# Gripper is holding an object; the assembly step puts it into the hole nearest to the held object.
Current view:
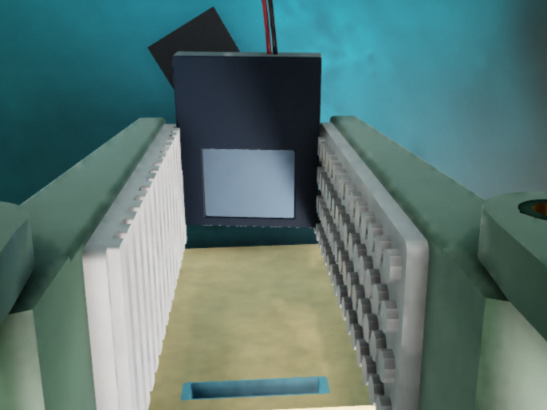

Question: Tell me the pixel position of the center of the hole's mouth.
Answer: [255, 387]

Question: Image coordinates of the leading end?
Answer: [250, 221]

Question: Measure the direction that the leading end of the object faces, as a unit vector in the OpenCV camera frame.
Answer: [0.00, 0.91, 0.41]

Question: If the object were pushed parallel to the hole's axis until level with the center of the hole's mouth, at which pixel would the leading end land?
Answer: [256, 386]

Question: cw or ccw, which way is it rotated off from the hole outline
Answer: cw

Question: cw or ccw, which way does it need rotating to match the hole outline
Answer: ccw

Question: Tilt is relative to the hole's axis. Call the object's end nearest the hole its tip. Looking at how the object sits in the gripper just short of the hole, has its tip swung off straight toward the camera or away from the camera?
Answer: Its tip has swung 6.6° away from the camera.

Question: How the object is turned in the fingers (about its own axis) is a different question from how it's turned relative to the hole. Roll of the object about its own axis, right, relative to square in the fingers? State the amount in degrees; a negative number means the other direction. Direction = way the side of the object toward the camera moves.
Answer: -6.3

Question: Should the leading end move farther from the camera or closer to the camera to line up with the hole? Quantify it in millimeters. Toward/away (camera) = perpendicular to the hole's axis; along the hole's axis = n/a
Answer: 0.4 mm closer
